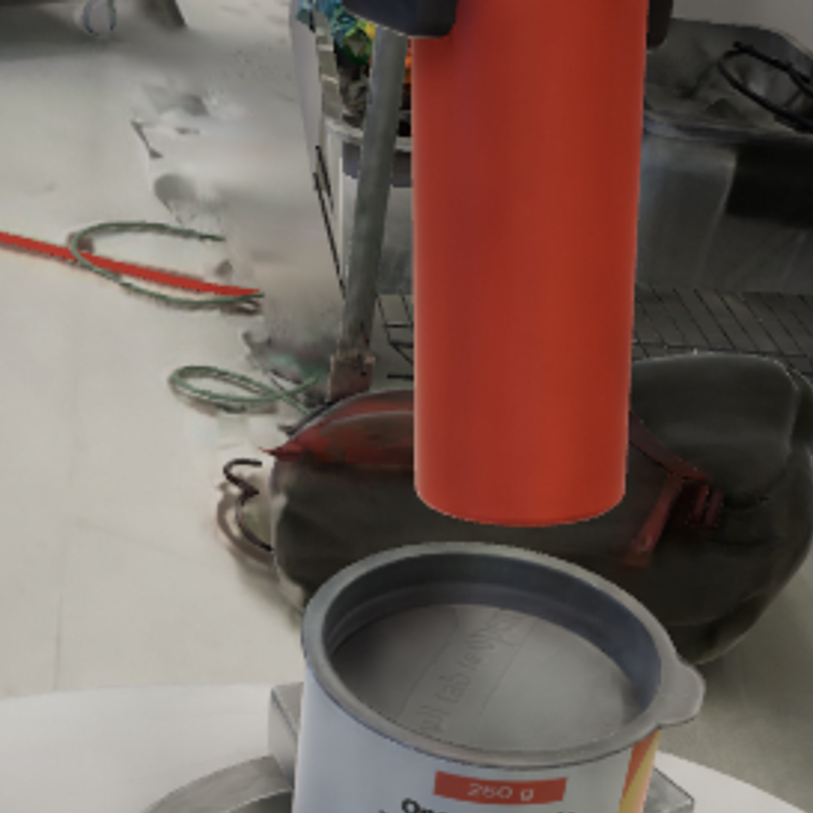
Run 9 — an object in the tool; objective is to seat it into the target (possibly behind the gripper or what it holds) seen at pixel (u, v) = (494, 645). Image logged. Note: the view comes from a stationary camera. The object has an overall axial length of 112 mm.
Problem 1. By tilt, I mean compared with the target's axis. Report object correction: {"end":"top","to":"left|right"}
{"end":"top","to":"right"}
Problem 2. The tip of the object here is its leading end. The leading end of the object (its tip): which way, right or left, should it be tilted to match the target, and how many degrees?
Left, 9°
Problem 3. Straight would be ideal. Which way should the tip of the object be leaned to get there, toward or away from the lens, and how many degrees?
Away from the lens, 11°
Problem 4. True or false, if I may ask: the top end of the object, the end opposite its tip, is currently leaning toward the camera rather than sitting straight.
False
